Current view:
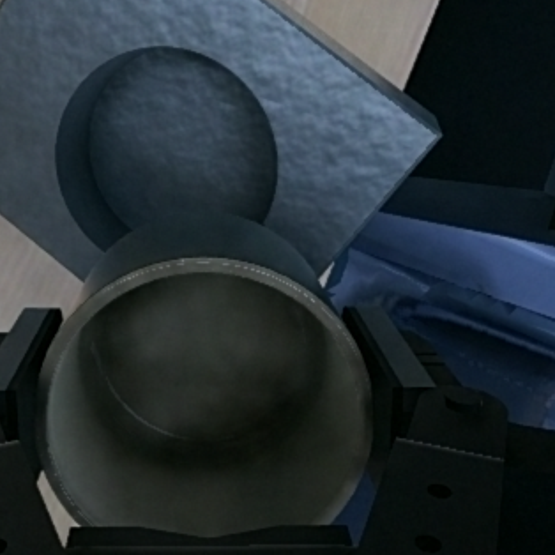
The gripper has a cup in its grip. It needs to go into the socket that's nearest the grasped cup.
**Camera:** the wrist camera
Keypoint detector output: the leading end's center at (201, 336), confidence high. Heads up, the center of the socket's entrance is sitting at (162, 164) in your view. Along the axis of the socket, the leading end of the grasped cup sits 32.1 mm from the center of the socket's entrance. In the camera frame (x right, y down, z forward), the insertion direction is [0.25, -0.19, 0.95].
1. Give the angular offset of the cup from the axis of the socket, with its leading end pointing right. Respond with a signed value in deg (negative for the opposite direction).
-14.3

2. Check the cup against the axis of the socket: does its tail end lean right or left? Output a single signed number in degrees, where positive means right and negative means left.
+14.3

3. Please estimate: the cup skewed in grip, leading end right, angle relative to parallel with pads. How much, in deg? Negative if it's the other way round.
+0.1

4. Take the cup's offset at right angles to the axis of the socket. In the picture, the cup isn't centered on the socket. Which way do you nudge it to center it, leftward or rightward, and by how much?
Leftward, 18.1 mm

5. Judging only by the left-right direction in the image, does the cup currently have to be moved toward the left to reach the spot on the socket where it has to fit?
Yes

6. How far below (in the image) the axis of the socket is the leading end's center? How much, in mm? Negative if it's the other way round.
+31.1

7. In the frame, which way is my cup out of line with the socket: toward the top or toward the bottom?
bottom
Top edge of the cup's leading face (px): (201, 210)
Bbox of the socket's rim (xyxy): [55, 46, 277, 275]
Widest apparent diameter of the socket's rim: 232 px
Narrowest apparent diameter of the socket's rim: 218 px
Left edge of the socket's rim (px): (55, 159)
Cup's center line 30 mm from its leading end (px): (203, 399)
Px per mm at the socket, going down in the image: 3.9
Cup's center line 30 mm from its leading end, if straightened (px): (161, 401)
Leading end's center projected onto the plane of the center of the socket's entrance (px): (232, 288)
